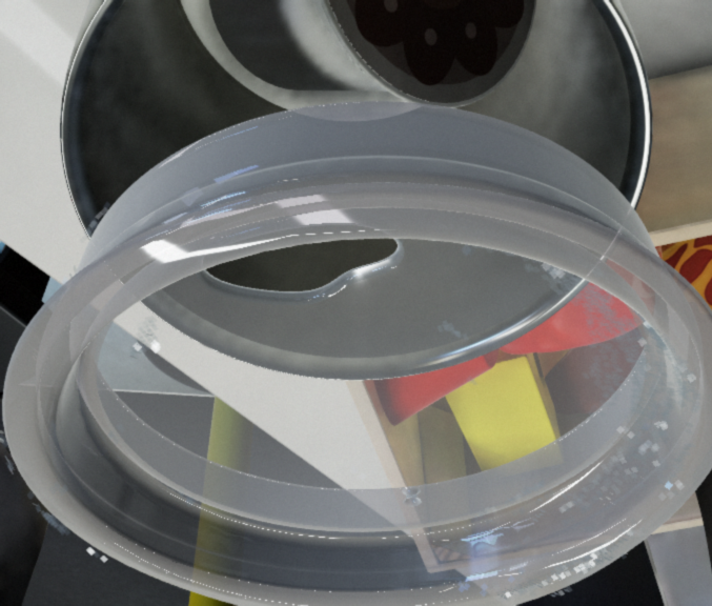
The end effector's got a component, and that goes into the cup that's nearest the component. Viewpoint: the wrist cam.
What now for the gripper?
Tilt the component's tail end 4° to the near side, pivoting on its leading end. Shift the component 0.91 cm to the near side. Then guide it straight in.
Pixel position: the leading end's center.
(370, 342)
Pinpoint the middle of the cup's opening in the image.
(364, 187)
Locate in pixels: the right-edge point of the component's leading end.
(656, 329)
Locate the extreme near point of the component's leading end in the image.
(354, 93)
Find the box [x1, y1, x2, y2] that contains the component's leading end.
[75, 100, 661, 490]
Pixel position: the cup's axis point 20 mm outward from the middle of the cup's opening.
(370, 285)
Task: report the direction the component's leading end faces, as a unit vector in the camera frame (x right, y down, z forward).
[-0.05, -0.73, 0.68]
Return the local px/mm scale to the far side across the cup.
6.1
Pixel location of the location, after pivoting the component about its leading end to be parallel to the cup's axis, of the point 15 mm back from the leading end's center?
(375, 438)
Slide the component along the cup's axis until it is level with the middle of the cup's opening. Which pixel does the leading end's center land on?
(364, 239)
